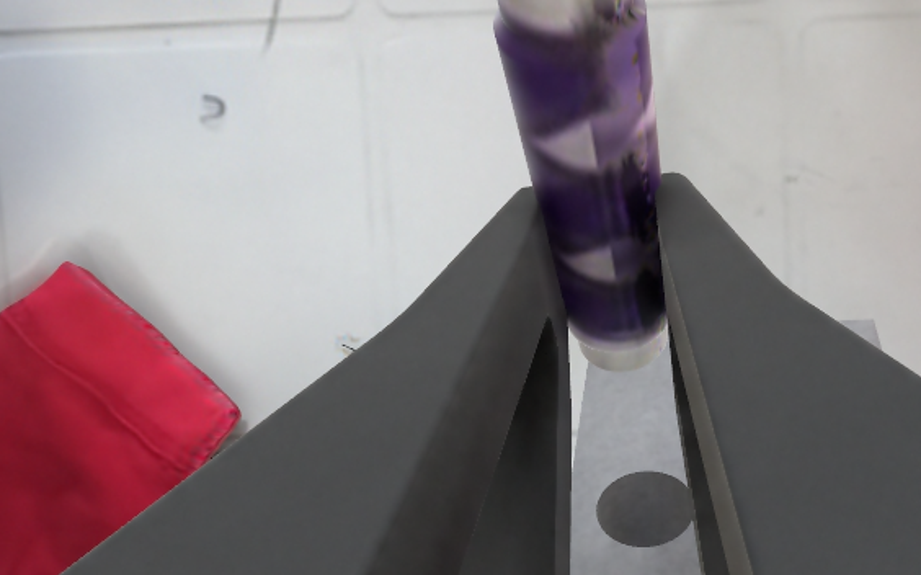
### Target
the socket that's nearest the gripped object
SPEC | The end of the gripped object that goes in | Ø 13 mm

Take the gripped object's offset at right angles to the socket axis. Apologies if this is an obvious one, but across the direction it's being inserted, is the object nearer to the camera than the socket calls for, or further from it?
further

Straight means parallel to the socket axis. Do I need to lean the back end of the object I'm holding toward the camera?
No.

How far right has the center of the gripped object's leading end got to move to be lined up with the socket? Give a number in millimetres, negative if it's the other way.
0.4

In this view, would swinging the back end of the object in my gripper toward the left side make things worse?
Yes

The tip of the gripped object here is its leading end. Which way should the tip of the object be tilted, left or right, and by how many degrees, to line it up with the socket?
Left, 2 degrees
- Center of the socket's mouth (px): [645, 507]
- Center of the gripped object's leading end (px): [623, 335]
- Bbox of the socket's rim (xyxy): [596, 471, 695, 547]
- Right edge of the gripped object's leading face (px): [667, 330]
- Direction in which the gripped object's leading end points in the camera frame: [0.12, 0.61, 0.78]
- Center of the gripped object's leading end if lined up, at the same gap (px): [627, 345]
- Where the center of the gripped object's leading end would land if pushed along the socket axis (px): [641, 496]
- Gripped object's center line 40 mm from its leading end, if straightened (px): [586, 11]
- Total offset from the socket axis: 2.2 mm
